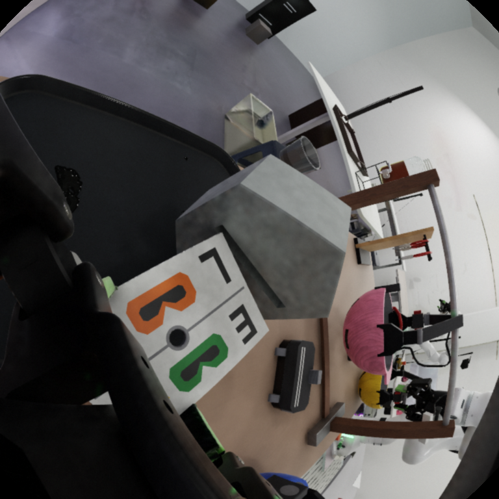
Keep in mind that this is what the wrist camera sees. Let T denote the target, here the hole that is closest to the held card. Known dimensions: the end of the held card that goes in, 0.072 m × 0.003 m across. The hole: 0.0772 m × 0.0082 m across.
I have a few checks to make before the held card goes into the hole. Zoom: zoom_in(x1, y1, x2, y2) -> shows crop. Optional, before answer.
zoom_in(70, 189, 380, 499)
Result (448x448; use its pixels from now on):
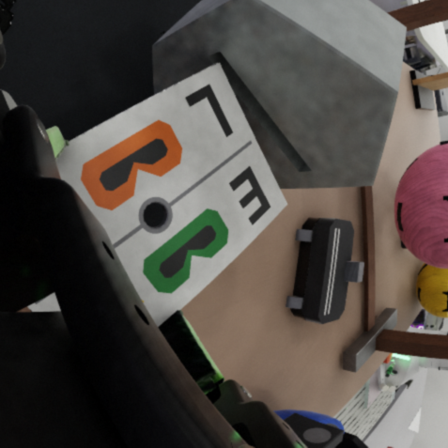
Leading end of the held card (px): (253,138)
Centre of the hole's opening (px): (264,119)
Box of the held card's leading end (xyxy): [215, 62, 287, 203]
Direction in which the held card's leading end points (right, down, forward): [0.61, -0.40, 0.68]
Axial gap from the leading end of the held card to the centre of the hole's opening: 12 mm
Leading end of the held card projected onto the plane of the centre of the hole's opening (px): (264,119)
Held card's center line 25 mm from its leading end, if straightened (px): (227,184)

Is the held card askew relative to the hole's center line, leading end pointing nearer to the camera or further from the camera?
Further

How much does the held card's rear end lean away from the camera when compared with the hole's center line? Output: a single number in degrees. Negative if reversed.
-7

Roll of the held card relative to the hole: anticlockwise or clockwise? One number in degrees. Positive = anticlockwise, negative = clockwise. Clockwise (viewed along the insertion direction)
+2

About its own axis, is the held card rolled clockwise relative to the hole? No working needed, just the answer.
No

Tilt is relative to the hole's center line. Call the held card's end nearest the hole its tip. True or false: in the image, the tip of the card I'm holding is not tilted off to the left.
True
